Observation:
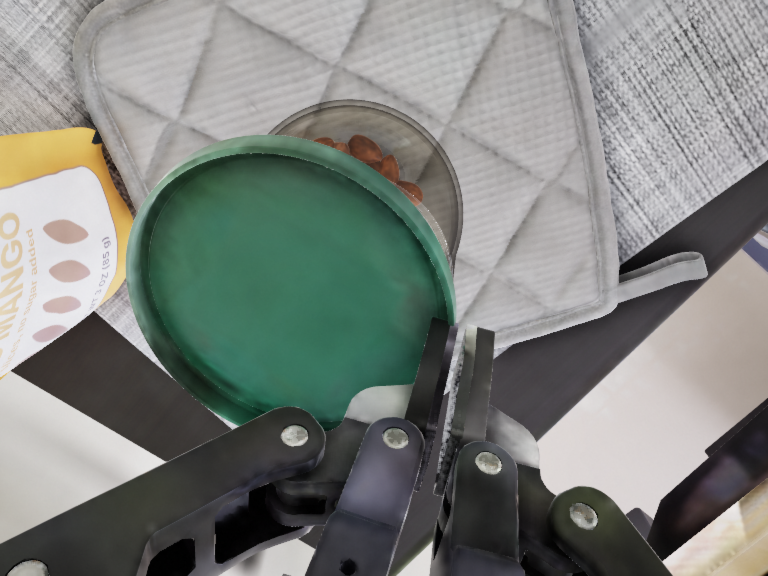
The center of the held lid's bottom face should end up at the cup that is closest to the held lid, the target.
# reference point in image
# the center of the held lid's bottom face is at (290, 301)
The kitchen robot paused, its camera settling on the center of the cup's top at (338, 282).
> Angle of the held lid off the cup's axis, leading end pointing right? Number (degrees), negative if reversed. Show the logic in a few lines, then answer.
Leading end at (290, 301)
10 mm back along its center line: (277, 321)
If it were straight, that would be at (285, 317)
The difference has a component of 6.3 px left
At about 3.95 px/mm, that's 6.3 / 3.95 = 1.6 mm
Its rear end leans asin(1.6 / 10) = 9° that way, so its leading end points right
=> 9
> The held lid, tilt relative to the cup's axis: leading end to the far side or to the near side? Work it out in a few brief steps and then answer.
Leading end at (290, 301)
10 mm back along its center line: (277, 321)
If it were straight, that would be at (285, 317)
The difference has a component of 7.3 px to the far side
At about 3.52 px/mm, that's 7.3 / 3.52 = 2.1 mm
Its rear end leans asin(2.1 / 10) = 12° that way, so its leading end points to the near side
=> near side
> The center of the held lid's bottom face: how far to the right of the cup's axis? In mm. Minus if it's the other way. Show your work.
Leading end at (290, 301), cup at (338, 282)
Gap along the axis ≈ 21.2 mm
Pushed straight on, it lands at (300, 273)
Its miss has a component of 39.1 px left
Scale that way ≈ 3.34 px/mm
Offset = 39.1 / 3.34 = 11.7 mm
=> -11.7
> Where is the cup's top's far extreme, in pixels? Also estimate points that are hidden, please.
(311, 379)
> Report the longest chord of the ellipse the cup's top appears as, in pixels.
231 px
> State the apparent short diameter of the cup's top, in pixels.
212 px
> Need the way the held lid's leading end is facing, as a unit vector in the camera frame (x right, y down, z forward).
[0.21, -0.51, 0.83]
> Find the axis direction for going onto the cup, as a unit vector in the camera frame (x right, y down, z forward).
[0.00, -0.38, 0.93]
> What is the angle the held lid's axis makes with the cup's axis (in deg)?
15°
